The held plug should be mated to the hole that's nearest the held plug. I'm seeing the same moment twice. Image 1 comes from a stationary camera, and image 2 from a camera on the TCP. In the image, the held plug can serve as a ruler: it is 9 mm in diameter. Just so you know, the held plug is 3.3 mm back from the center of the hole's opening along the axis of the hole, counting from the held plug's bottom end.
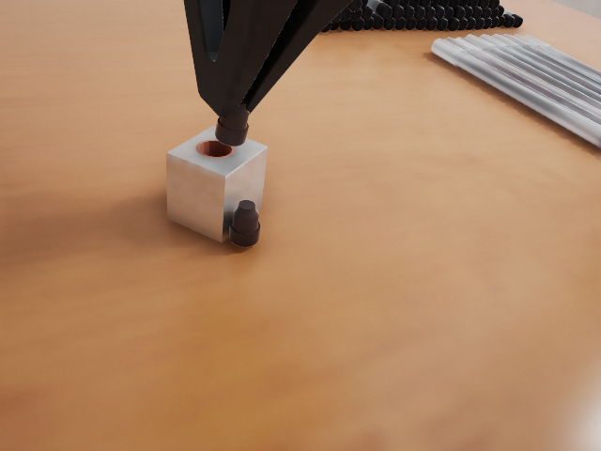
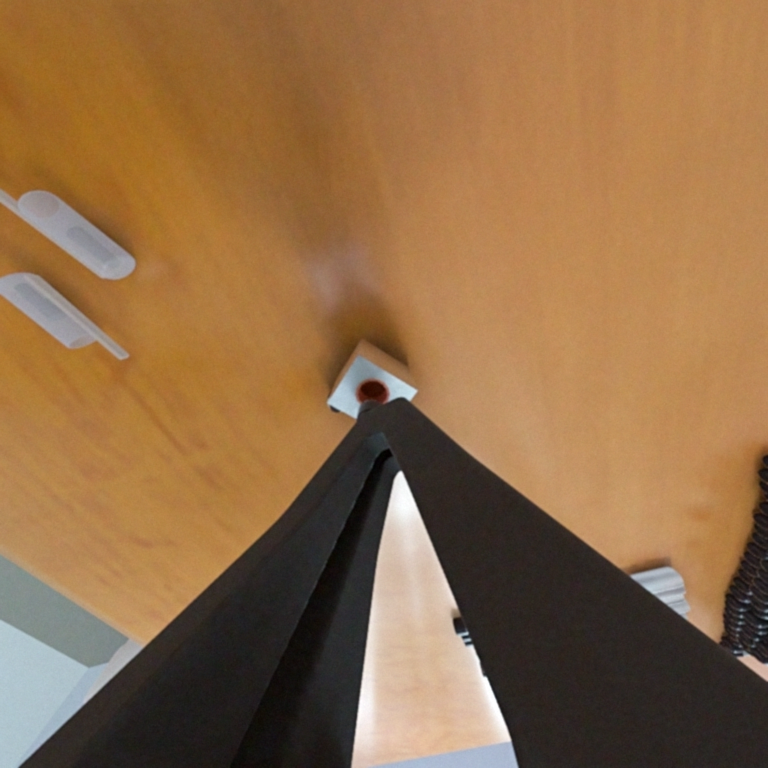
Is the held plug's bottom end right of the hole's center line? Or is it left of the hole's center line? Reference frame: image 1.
right

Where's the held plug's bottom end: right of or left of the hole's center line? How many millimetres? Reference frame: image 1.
4 mm right

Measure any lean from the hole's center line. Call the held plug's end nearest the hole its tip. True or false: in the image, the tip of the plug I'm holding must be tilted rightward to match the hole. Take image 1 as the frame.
True

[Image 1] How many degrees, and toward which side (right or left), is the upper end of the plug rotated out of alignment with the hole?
8° to the right
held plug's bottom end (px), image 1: [229, 140]
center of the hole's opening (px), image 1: [215, 148]
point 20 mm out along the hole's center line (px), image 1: [218, 84]
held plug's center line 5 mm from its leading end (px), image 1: [232, 125]
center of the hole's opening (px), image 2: [372, 394]
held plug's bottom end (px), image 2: [371, 409]
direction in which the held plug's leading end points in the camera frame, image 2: [0.00, -0.51, 0.86]
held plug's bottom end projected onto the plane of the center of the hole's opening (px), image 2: [372, 405]
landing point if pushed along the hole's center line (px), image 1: [229, 150]
